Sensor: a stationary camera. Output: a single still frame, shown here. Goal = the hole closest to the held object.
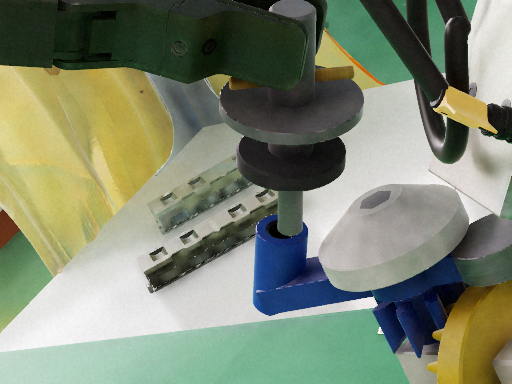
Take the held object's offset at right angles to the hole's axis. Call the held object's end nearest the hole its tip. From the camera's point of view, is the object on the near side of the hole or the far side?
The near side.
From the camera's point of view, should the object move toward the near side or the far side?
Toward the far side.
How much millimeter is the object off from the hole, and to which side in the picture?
2.5 mm to the right
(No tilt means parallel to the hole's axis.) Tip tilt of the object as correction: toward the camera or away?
As correction, the tip should be tilted 2° away from the camera.
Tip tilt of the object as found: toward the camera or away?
As found, the tip is tilted 2° toward the camera.
